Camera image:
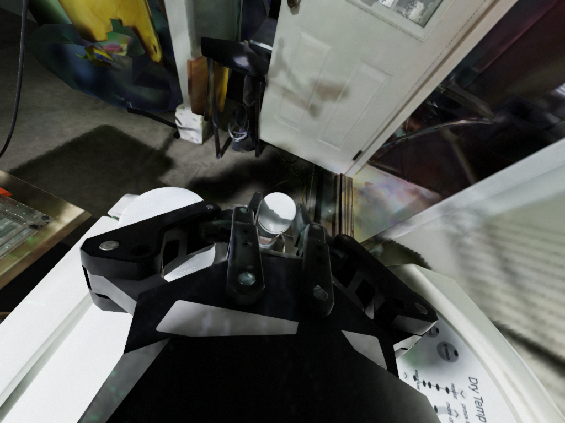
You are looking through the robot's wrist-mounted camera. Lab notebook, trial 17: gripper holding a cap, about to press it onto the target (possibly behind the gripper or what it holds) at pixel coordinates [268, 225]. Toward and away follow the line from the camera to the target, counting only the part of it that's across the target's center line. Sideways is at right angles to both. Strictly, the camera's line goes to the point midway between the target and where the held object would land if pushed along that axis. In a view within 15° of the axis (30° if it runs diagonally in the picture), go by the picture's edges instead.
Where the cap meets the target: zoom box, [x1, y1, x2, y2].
[240, 180, 340, 280]
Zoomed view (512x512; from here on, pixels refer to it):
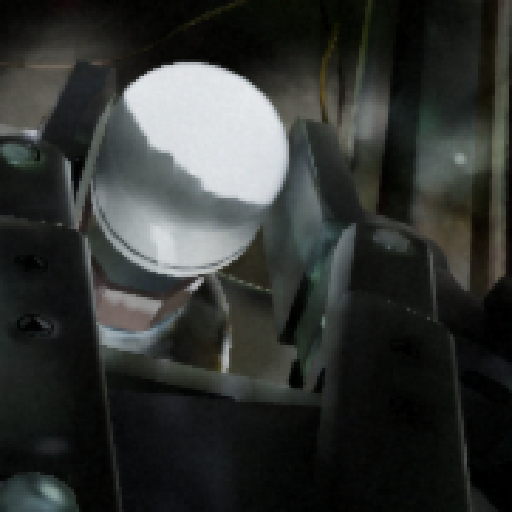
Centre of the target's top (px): [146, 233]
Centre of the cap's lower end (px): [178, 192]
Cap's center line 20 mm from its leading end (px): [203, 142]
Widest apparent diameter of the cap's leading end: 175 px
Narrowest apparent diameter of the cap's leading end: 158 px
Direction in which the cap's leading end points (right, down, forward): [-0.23, 0.42, 0.88]
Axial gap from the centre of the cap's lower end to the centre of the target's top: 6 mm
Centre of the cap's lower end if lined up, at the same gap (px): [154, 217]
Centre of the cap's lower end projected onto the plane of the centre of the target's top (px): [170, 208]
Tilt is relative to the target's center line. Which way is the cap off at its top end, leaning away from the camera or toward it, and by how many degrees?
Toward the camera, 5°
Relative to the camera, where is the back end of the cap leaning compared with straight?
Toward the camera
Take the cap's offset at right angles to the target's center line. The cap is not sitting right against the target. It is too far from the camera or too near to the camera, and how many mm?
Too far from the camera, by 7 mm.
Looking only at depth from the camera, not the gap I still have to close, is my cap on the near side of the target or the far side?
It's on the far side.
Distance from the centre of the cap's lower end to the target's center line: 7 mm
